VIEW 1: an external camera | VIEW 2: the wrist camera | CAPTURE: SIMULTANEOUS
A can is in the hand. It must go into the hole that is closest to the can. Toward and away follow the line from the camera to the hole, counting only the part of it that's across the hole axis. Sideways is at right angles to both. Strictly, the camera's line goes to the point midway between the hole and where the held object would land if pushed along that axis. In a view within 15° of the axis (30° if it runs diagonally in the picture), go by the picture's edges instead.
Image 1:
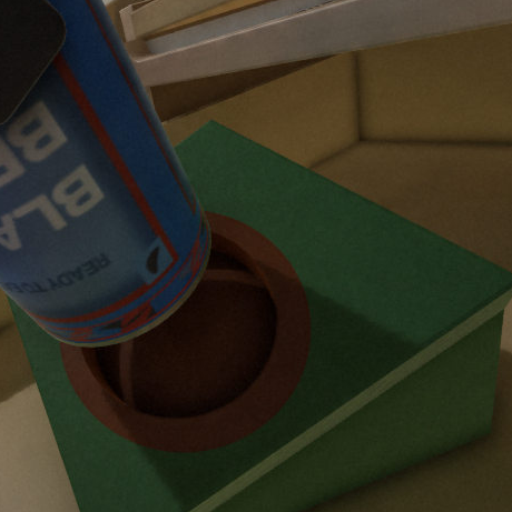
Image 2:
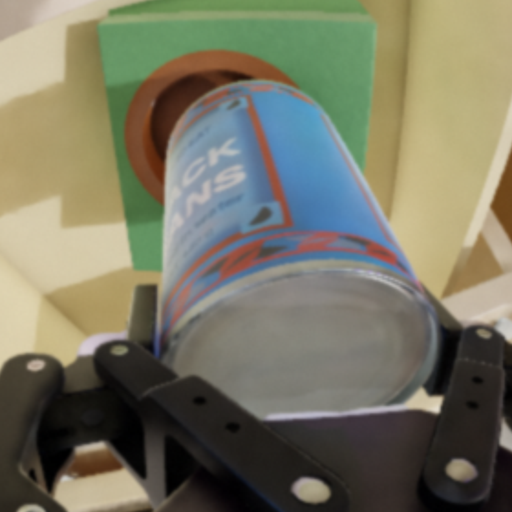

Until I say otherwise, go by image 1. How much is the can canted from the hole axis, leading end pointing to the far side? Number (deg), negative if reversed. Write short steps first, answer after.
If it were straight, the can would be seen about 39° from end-on
It's seen about 49° from end-on
Its back end leans 49 - 39 = 10° to the far side, so its leading end points to the near side
=> -10
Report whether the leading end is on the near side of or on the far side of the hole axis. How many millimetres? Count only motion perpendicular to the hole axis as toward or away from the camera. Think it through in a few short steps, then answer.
Image 1: leading end at [111, 256], hole at [163, 307]
Image 2: leading end at [253, 160], hole at [220, 145]
Let g be the gap along the axis, d the offset away from image 1's camera, and s the offset to the right in image 1
s ≈ -3.9 mm
In image 1 it looks 25.3 mm out along the axis: 0.48 g + 0.88 d + 0.02 s = 25.3
In image 2 it looks 2.9 mm out along the axis: 0.45 g - 0.23 d + 0.86 s = 2.9
Solving: g = 22.4 mm, d = 16.6 mm
=> 16.6 mm to the far side
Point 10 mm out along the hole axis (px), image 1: [155, 296]
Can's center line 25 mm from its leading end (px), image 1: [79, 211]
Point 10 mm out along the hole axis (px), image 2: [218, 155]
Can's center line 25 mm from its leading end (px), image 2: [261, 192]
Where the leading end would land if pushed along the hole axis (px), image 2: [255, 138]
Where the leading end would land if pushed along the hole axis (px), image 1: [133, 283]
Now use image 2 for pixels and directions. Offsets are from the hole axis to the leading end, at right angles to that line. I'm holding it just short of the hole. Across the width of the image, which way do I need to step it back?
To the left.
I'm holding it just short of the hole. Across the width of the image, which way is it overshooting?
To the right.
